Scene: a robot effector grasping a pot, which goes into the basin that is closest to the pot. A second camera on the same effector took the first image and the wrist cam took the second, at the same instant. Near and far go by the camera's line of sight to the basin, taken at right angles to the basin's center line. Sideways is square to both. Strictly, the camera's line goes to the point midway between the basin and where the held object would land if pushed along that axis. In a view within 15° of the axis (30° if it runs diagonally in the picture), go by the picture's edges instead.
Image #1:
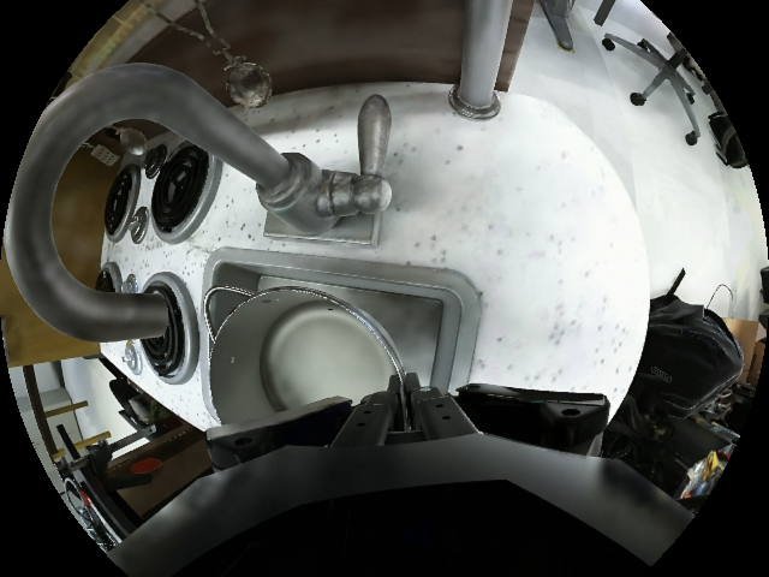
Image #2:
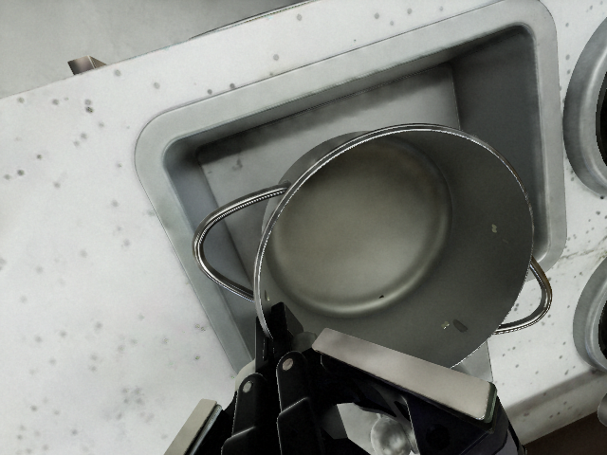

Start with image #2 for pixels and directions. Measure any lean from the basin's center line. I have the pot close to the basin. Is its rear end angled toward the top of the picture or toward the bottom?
Bottom
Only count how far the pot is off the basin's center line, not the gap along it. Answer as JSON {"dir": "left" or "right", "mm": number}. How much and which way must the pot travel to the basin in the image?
{"dir": "right", "mm": 20.7}
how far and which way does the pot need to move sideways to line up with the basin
20.7 mm right
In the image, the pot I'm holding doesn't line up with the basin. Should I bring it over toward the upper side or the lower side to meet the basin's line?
upper
